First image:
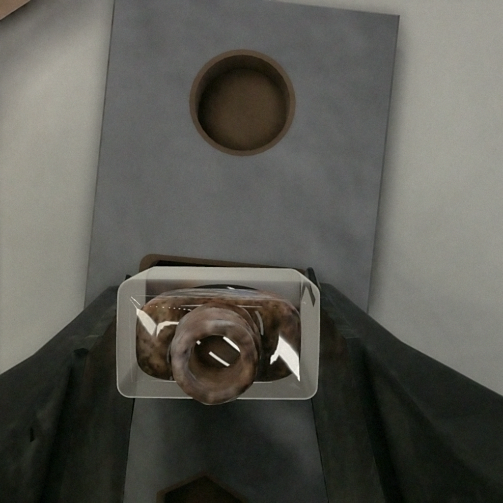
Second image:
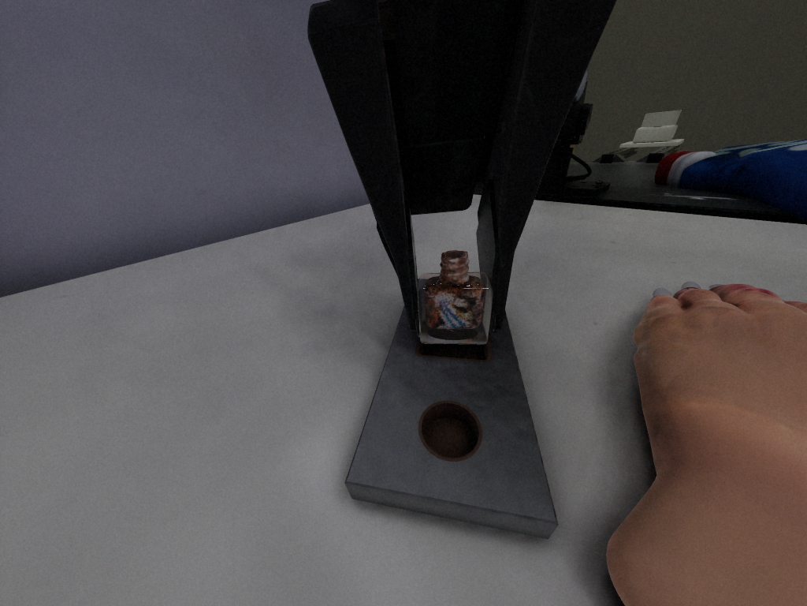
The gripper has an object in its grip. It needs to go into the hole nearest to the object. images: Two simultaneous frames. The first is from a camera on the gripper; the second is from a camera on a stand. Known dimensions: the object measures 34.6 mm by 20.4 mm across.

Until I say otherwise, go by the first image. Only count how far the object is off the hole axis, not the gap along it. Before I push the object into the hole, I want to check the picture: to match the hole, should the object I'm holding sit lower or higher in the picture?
lower
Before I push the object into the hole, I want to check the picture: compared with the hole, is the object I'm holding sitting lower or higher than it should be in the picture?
higher
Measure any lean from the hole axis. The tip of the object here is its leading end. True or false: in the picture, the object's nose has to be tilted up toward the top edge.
False
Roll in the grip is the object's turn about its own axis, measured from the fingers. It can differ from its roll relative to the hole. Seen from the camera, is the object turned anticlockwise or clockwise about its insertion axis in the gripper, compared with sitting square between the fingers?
Clockwise
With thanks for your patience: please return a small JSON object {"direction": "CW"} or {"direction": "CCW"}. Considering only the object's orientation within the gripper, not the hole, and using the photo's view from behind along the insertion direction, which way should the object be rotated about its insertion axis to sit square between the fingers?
{"direction": "CCW"}
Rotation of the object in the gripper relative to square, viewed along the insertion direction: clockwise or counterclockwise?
Clockwise
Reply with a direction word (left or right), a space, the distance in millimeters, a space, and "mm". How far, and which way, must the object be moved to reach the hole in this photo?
left 1 mm
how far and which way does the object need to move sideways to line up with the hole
1 mm left
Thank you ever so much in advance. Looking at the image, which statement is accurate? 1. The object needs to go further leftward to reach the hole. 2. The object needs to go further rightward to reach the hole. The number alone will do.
1
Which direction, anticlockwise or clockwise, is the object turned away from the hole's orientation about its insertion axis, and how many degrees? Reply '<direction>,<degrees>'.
anticlockwise,5
